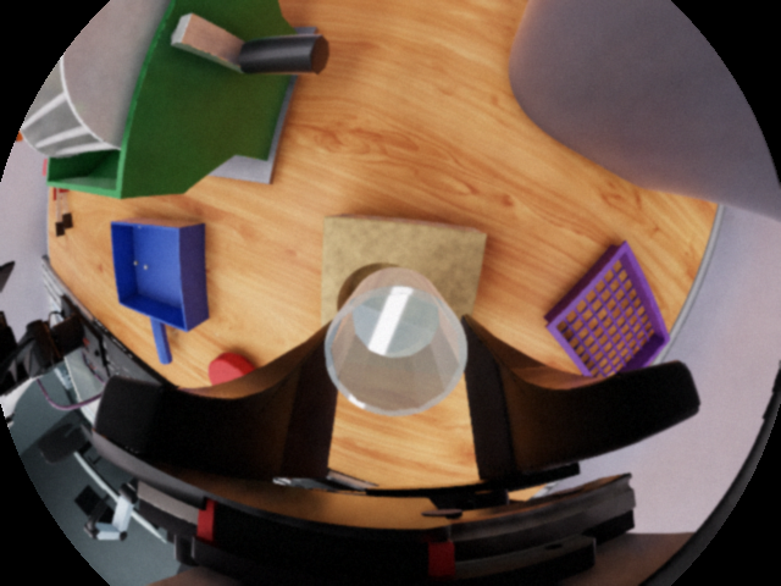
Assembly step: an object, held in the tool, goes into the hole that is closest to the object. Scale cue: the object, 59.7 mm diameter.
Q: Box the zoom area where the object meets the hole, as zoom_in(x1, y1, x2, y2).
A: zoom_in(280, 200, 500, 420)
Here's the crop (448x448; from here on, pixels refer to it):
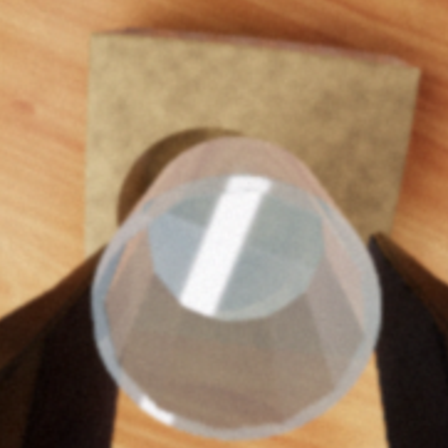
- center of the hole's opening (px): (211, 224)
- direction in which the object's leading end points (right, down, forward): [0.02, -0.20, 0.98]
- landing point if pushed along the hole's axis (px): (237, 226)
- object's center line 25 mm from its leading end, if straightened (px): (228, 267)

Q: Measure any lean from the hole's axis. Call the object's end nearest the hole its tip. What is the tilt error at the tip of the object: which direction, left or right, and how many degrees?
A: Left, 3°

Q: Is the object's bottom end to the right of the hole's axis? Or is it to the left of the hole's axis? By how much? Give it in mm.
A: 8.3 mm right

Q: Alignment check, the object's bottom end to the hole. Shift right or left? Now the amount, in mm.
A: 8.3 mm left

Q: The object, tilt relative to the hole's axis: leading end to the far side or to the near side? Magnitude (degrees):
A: 8° to the far side

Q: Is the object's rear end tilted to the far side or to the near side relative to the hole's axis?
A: near side
